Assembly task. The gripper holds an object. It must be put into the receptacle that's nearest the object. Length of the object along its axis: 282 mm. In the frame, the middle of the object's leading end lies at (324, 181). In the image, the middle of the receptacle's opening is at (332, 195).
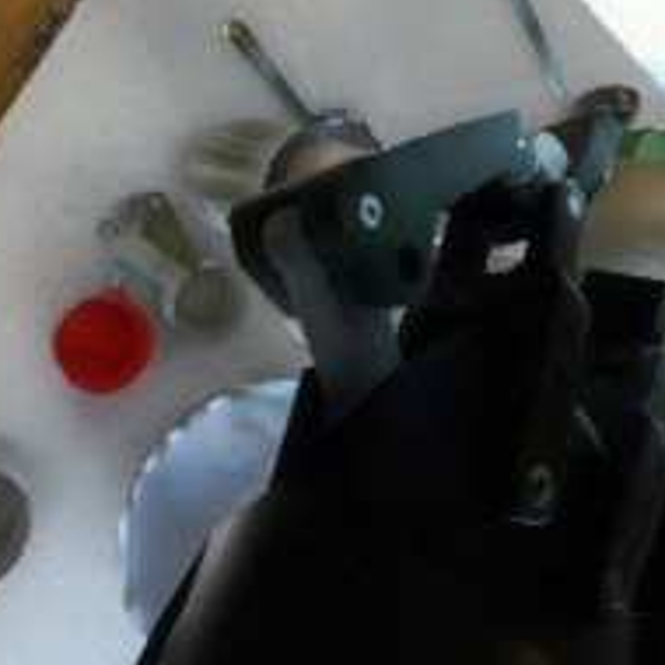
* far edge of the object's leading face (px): (360, 188)
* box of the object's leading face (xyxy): [286, 141, 360, 221]
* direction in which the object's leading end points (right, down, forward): [-0.34, -0.06, 0.94]
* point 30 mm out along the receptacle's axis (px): (361, 202)
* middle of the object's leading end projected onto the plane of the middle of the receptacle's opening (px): (320, 180)
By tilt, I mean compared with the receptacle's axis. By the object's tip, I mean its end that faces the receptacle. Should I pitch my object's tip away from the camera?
No.
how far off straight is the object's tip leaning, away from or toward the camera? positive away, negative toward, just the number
+6°
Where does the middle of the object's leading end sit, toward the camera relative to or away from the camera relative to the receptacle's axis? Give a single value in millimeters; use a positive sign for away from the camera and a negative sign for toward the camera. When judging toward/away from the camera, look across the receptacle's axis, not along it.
-8.5
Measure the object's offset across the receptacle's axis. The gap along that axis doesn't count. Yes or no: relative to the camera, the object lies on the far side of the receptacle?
No
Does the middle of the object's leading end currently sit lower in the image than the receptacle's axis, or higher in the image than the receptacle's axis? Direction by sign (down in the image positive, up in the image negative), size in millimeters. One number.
-6.6
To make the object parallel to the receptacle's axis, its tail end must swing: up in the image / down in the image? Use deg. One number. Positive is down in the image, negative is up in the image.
1
